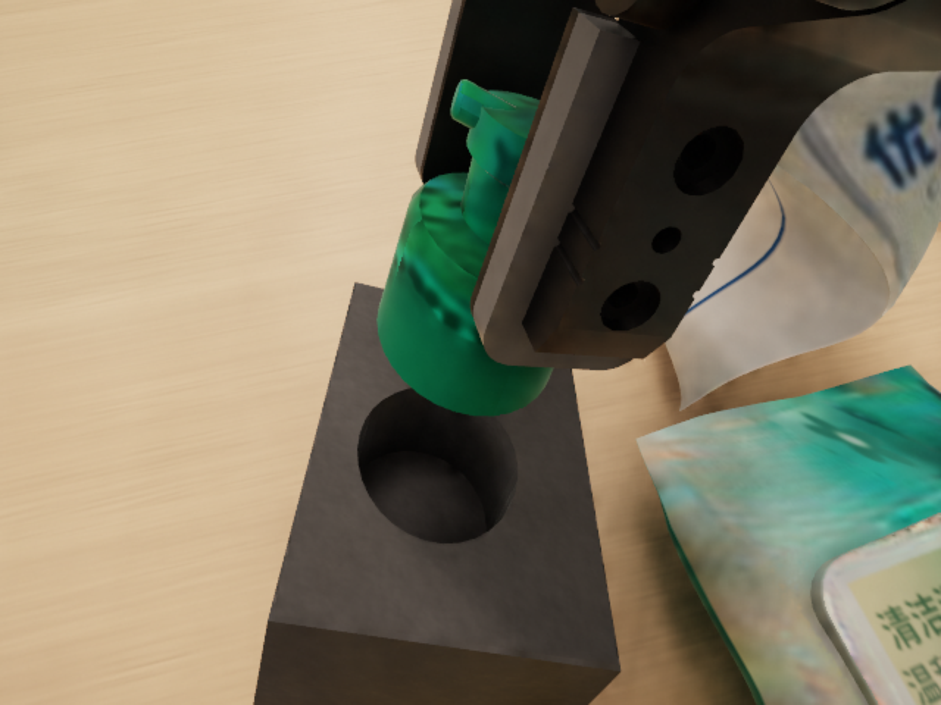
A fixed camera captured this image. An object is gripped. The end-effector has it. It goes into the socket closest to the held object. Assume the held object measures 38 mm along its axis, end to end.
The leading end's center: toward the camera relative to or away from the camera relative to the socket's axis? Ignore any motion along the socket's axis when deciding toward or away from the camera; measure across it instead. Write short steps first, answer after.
Leading end at (467, 335), socket at (440, 456)
Gap along the axis ≈ 32.1 mm
Pushed straight in, it lands at (421, 461)
Its miss has a component of 11.1 px toward the camera
Scale that way ≈ 3.95 px/mm
Offset = 11.1 / 3.95 = 2.8 mm
So: toward
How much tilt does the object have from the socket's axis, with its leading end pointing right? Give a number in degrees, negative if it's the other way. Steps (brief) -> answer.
Leading end at (467, 335)
10 mm back along its center line: (484, 286)
If it were straight, that would be at (485, 286)
The difference has a component of 0.5 px left
At about 6.64 px/mm, that's 0.5 / 6.64 = 0.1 mm
Its rear end leans asin(0.1 / 10) = 1° that way, so its leading end points right
So: +1
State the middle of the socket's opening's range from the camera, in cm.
12.9 cm
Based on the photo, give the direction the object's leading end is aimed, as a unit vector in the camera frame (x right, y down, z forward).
[-0.27, 0.73, 0.62]
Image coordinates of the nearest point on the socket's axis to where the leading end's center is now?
(488, 332)
